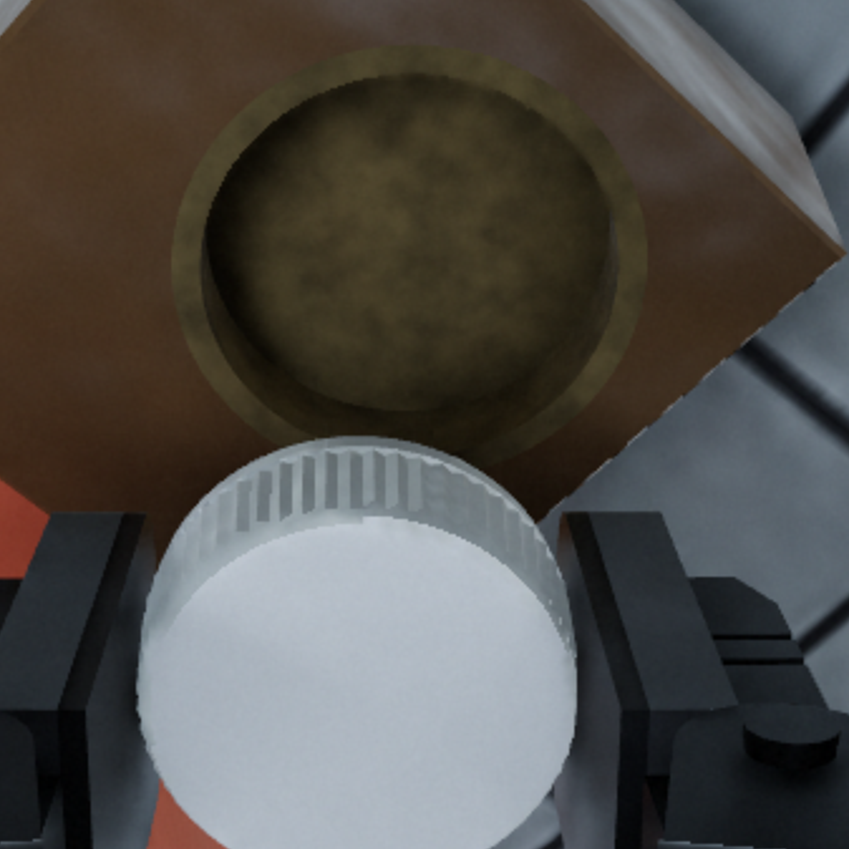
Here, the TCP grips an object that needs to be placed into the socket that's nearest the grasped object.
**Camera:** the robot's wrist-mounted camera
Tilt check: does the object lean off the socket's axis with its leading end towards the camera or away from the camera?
Away
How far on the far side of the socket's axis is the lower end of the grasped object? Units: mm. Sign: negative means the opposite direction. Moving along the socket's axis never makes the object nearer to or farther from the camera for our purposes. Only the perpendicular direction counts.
17
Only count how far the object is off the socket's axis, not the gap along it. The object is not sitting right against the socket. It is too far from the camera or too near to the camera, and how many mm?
Too far from the camera, by 17 mm.
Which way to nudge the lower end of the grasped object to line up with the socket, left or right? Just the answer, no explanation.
Right
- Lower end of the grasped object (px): [358, 624]
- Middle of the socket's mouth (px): [408, 275]
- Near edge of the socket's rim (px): [407, 73]
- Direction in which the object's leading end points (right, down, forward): [0.01, -0.48, 0.88]
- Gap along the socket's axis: 21 mm
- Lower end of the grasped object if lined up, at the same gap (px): [414, 416]
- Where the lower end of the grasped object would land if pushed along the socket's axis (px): [358, 471]
